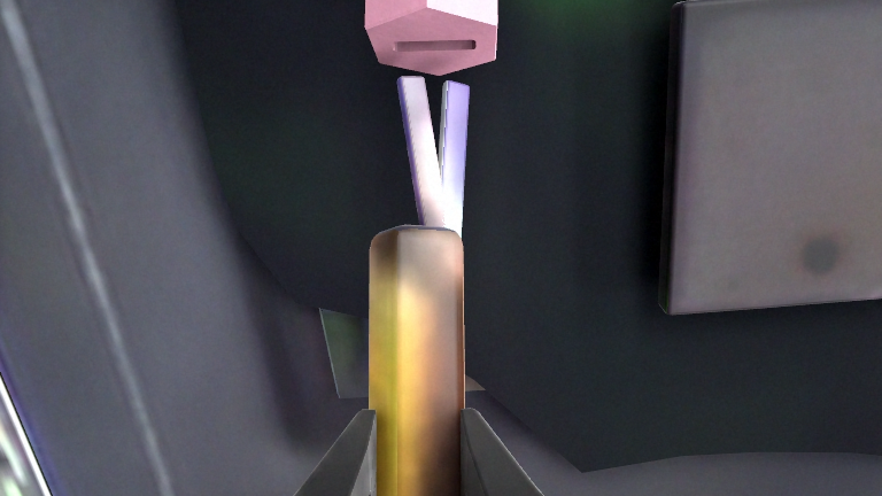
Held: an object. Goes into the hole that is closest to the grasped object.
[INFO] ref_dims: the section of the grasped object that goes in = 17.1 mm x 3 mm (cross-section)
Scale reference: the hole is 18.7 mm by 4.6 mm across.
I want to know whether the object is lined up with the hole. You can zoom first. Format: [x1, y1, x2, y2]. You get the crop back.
[260, 0, 700, 440]
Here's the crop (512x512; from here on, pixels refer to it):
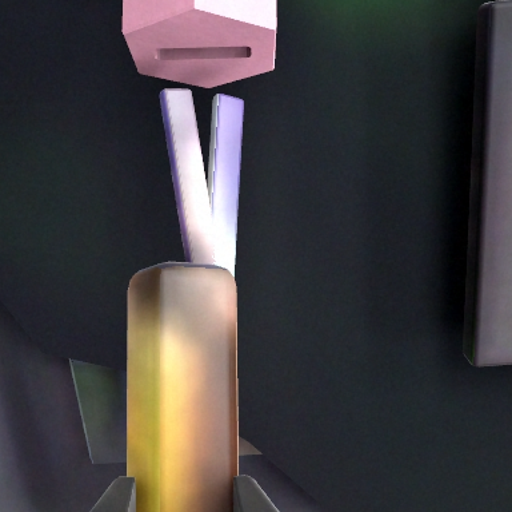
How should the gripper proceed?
Twist the object 30° counterclockwise, as seen from its rear end. Then push it straight in.
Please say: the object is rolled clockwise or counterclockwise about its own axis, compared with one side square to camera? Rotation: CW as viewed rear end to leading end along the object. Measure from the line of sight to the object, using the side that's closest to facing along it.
clockwise
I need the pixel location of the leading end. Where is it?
x=202, y=91
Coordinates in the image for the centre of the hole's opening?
x=202, y=53
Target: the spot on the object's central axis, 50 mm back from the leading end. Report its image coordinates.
x=202, y=355
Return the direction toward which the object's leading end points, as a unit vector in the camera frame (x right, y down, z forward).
[0.00, -0.99, 0.11]
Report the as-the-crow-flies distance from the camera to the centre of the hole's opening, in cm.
13.3 cm
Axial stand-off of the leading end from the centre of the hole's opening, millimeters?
7 mm
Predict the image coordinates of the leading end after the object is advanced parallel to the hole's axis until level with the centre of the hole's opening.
x=203, y=54
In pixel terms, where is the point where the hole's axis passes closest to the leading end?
x=202, y=90
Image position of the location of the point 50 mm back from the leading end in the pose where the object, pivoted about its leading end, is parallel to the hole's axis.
x=200, y=355
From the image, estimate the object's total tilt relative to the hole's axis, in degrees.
1°
